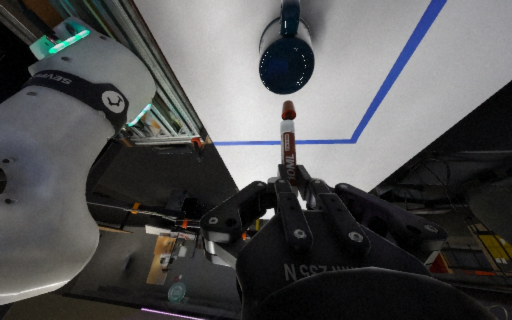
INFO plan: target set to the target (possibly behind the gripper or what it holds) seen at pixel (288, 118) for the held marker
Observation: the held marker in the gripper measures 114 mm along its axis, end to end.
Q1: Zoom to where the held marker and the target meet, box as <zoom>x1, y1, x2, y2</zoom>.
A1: <zoom>240, 100, 340, 200</zoom>
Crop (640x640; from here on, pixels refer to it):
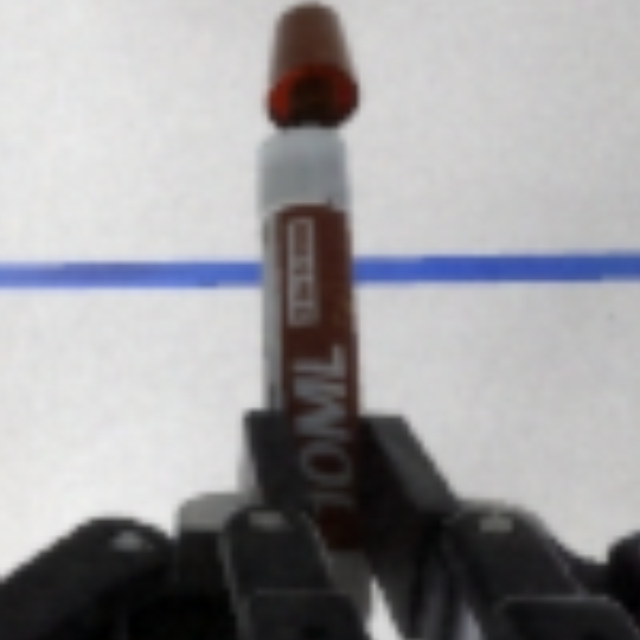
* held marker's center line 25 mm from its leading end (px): x=306, y=264
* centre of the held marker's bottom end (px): x=301, y=151
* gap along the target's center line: 6.0 mm
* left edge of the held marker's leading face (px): x=256, y=156
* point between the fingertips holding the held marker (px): x=317, y=465
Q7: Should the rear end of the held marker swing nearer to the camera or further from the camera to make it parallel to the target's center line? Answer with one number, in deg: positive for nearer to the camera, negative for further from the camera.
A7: 14
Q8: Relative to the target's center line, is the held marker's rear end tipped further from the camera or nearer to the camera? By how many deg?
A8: 14° further
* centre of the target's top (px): x=313, y=120
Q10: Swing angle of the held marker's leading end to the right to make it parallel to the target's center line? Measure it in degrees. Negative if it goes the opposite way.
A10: -1
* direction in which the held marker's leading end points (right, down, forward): [0.03, -0.94, 0.33]
